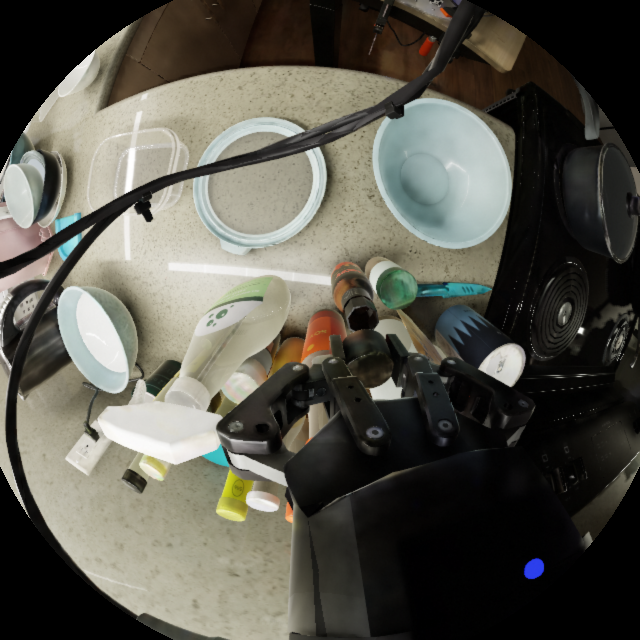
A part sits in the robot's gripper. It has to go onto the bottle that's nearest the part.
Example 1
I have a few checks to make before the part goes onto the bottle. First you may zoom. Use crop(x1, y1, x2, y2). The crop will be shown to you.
crop(300, 270, 410, 380)
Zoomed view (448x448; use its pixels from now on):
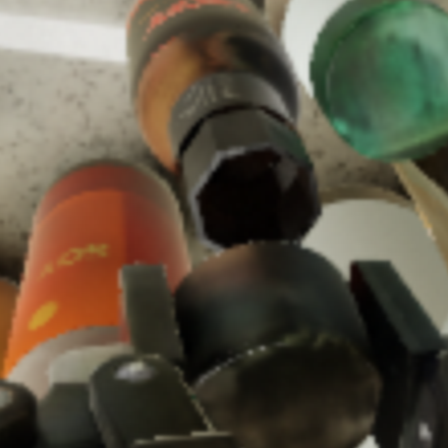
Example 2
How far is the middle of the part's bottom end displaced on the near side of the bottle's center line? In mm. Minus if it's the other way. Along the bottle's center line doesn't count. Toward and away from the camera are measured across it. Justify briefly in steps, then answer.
Leading end at (258, 319), bottle at (256, 204)
Gap along the axis ≈ 35.9 mm
Pushed straight on, it lands at (234, 232)
Its miss has a component of 20.0 px to the far side
Scale that way ≈ 4.38 px/mm
Offset = 20.0 / 4.38 = 4.6 mm
Final answer: -4.6
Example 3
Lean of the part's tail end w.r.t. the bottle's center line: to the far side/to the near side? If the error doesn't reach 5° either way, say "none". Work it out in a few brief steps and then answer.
If it were straight, the part would be seen about 31° from end-on
It's seen about 41° from end-on
Its tail end leans 41 - 31 = 10° to the far side, so its leading end points to the near side
Final answer: far side
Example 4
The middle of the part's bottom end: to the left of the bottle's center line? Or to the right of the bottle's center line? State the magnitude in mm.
left, 6.0 mm
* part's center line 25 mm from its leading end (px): (281, 420)
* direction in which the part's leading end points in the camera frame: [-0.01, -0.54, 0.84]
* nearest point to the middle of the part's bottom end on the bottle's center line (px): (284, 287)
